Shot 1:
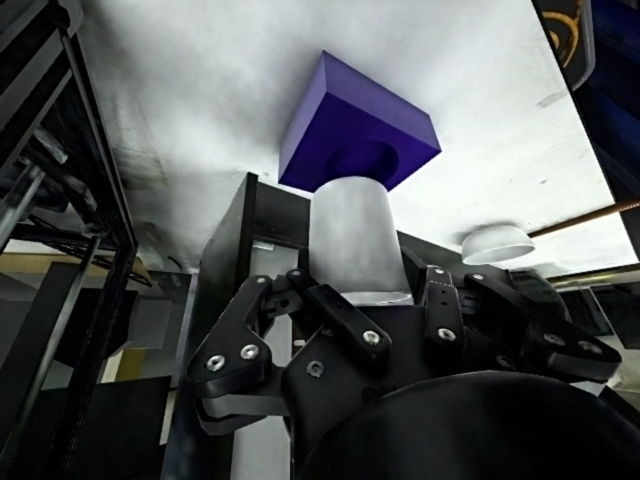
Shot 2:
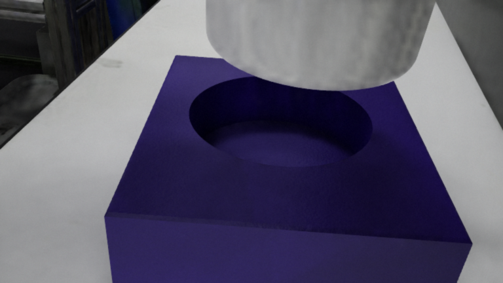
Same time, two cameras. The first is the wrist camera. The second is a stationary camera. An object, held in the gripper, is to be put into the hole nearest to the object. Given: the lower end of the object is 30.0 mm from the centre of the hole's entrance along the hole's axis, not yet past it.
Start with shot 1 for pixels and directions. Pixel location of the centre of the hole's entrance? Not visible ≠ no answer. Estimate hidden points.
(360, 170)

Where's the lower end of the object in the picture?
(348, 198)

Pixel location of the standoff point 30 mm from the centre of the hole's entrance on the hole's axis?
(364, 198)

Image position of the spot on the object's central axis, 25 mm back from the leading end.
(350, 225)

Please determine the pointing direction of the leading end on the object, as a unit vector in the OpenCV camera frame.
[-0.02, -0.92, 0.38]

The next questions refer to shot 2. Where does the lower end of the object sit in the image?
(308, 49)

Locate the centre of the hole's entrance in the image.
(280, 114)

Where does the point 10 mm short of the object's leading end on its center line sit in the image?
(313, 18)

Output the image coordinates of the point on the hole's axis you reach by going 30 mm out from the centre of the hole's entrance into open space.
(289, 34)

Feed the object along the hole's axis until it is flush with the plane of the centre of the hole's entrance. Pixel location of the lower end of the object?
(297, 133)

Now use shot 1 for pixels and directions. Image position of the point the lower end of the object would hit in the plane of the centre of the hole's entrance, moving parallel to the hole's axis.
(345, 170)

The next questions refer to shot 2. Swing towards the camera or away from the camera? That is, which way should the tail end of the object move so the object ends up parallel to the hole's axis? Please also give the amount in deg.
0.3° away

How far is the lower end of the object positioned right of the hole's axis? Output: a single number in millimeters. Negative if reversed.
6.6

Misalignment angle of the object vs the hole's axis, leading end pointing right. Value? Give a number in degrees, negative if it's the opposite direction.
-1.3

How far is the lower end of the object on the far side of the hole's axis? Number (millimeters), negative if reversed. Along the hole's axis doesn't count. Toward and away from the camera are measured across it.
-11.7

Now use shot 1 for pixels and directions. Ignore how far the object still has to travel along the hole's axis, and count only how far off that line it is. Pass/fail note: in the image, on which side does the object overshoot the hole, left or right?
Left
